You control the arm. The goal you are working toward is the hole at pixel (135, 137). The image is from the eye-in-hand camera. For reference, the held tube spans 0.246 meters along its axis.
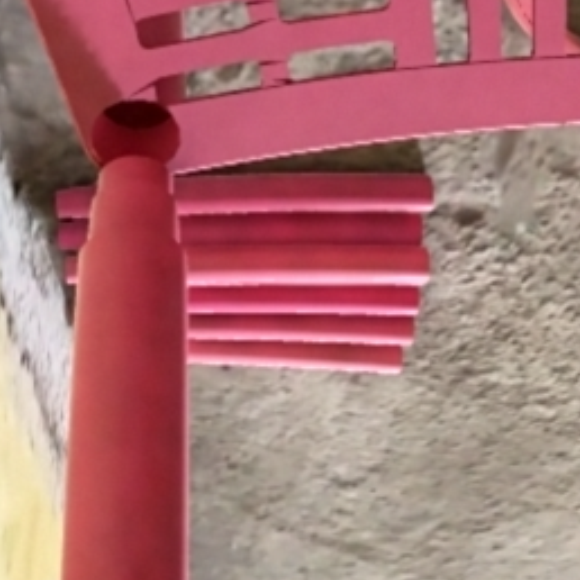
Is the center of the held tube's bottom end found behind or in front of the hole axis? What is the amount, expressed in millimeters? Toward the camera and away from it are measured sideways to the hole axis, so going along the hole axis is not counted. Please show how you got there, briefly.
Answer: Leading end at [135, 180], hole at [135, 137]
Gap along the axis ≈ 2.8 mm
Pushed straight in, it lands at [136, 174]
Its miss has a component of 37.2 px away from the viewer
Scale that way ≈ 3.38 px/mm
Offset = 37.2 / 3.38 = 11.0 mm
Answer: 11.0 mm behind
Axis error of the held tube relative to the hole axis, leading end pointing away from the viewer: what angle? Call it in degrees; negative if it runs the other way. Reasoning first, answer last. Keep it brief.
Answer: If it were straight, the held tube would be seen about 34° from end-on
It's seen about 49° from end-on
Its back end leans 49 - 34 = 15° away from the viewer, so its leading end points toward the viewer
Answer: -15
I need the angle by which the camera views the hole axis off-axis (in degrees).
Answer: 31
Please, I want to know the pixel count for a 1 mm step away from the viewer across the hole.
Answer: 3.5
